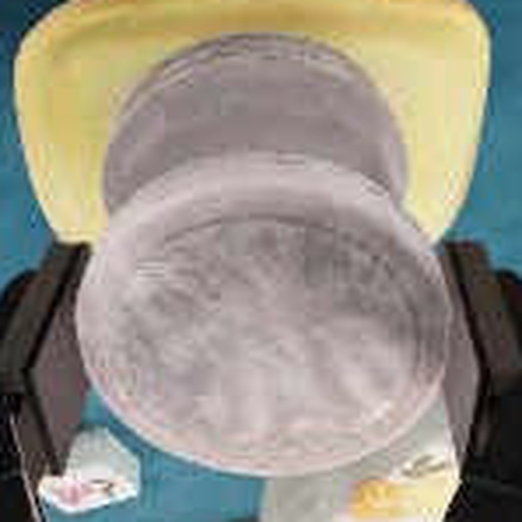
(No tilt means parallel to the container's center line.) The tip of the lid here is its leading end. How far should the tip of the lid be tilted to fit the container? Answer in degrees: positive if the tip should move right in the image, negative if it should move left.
-5.4°

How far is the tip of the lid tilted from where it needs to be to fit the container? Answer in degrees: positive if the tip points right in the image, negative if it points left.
+5.4°

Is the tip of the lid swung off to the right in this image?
Yes.

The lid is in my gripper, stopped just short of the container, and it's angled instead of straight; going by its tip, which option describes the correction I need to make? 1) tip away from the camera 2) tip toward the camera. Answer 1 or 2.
2

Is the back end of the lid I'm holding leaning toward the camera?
Yes.

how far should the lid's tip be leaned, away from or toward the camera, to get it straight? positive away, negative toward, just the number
-14.4°
